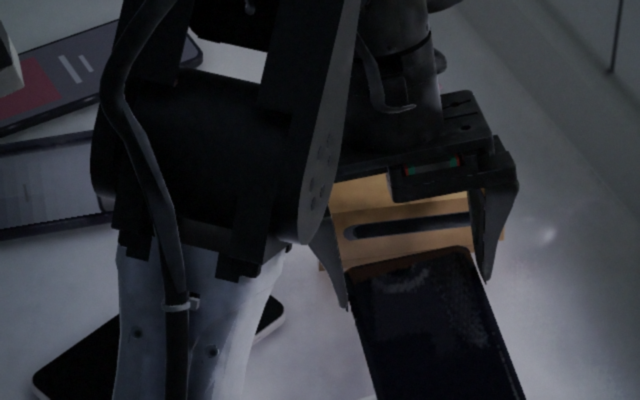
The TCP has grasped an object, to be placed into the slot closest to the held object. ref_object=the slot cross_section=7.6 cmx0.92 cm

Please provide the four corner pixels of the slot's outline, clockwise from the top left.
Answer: (352, 225), (481, 210), (481, 223), (352, 239)

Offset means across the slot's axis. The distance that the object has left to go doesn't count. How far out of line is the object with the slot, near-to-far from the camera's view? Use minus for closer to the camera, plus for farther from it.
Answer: +8 mm

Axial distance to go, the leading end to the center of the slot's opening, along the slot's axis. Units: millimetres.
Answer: 17 mm

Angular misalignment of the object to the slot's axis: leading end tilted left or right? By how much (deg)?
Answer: right, 1°

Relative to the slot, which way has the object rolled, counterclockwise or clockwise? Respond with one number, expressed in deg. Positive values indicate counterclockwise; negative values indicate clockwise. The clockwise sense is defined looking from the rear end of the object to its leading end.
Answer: 6

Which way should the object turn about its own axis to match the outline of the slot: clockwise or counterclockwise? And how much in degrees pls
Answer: clockwise, 6°

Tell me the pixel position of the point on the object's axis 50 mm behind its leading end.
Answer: (420, 308)

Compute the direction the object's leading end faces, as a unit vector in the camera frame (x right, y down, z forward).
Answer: [-0.15, -0.53, 0.83]

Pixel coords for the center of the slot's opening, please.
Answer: (417, 224)

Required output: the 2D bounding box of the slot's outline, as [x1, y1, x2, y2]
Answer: [352, 210, 481, 239]
